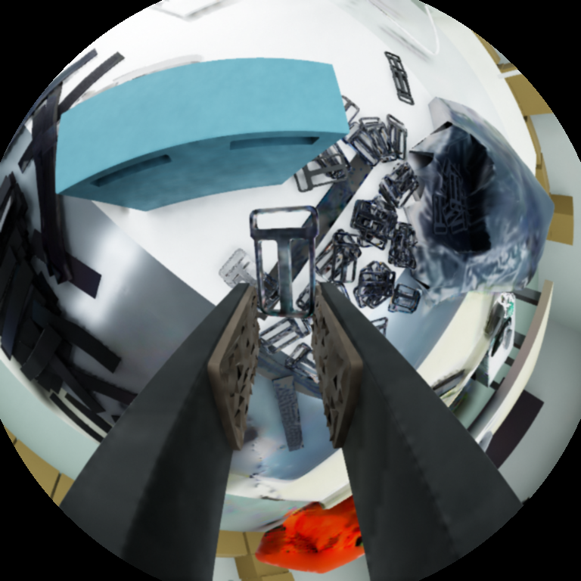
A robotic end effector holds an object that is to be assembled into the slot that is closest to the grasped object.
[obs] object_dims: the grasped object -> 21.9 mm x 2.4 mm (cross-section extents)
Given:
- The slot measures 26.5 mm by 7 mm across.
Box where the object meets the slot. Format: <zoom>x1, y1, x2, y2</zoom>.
<zoom>130, 100, 430, 400</zoom>
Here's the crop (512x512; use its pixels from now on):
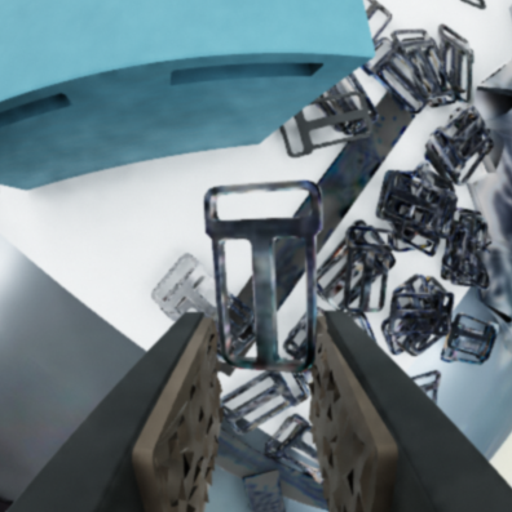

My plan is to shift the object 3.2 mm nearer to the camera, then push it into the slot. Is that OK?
No. Tilt the object's back end 6° to the right, pivoting on its leading end. Roll it 31° clockwise, as seen from its back end. Then make that move, and push it straight in.

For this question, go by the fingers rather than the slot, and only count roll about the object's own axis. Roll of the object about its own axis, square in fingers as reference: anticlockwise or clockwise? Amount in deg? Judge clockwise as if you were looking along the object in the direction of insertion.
16° anticlockwise
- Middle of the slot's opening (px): (247, 71)
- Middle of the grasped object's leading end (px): (260, 182)
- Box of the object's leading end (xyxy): [203, 178, 320, 187]
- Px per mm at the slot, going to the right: 5.8
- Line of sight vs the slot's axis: 68°
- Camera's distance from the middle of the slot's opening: 7.0 cm
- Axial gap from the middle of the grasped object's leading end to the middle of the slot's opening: 20.5 mm
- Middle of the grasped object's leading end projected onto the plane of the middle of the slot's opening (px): (244, 77)
